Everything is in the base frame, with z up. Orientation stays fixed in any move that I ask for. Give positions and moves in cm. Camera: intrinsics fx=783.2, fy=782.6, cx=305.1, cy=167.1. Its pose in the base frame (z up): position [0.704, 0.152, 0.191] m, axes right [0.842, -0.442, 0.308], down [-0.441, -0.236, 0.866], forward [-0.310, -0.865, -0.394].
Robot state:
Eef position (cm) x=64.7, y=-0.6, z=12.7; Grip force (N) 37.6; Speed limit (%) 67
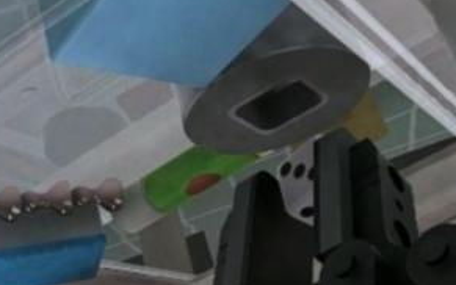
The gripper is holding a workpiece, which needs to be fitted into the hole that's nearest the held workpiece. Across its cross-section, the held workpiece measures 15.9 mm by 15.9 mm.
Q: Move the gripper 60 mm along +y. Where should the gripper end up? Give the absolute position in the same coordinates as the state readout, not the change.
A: x=64.7, y=5.4, z=12.7
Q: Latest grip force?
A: 37.6 N
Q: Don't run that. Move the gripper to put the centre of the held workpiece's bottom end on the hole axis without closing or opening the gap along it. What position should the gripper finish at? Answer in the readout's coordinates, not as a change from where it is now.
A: x=64.3, y=-0.5, z=12.7
